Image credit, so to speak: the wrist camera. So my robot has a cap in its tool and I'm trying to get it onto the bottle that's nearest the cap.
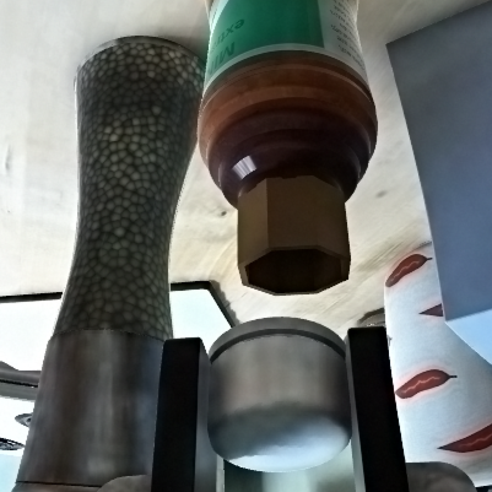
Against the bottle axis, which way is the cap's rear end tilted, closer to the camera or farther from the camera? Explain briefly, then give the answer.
If it were straight, the cap would be seen about 73° from end-on
It's seen about 53° from end-on
Its rear end leans 73 - 53 = 20° closer to the camera, so its leading end points farther from the camera
Answer: Closer
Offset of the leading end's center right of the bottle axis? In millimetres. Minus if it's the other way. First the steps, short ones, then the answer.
Leading end at (278, 362), bottle at (294, 272)
Gap along the axis ≈ 16.8 mm
Pushed straight on, it lands at (275, 290)
Its miss has a component of 20.0 px left
Scale that way ≈ 4.65 px/mm
Offset = 20.0 / 4.65 = 4.3 mm
Answer: -4.3
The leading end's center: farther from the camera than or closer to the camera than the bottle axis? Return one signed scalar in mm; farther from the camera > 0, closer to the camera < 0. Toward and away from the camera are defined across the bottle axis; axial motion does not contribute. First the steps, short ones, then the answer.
Leading end at (278, 362), bottle at (294, 272)
Gap along the axis ≈ 16.8 mm
Pushed straight on, it lands at (275, 290)
Its miss has a component of 16.9 px farther from the camera
Scale that way ≈ 1.98 px/mm
Offset = 16.9 / 1.98 = 8.5 mm
Answer: 8.5
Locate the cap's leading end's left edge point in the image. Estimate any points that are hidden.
(206, 365)
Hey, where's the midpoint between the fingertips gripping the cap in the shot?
(275, 354)
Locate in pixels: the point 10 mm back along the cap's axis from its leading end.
(279, 402)
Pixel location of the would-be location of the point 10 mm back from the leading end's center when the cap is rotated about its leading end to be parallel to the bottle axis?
(279, 409)
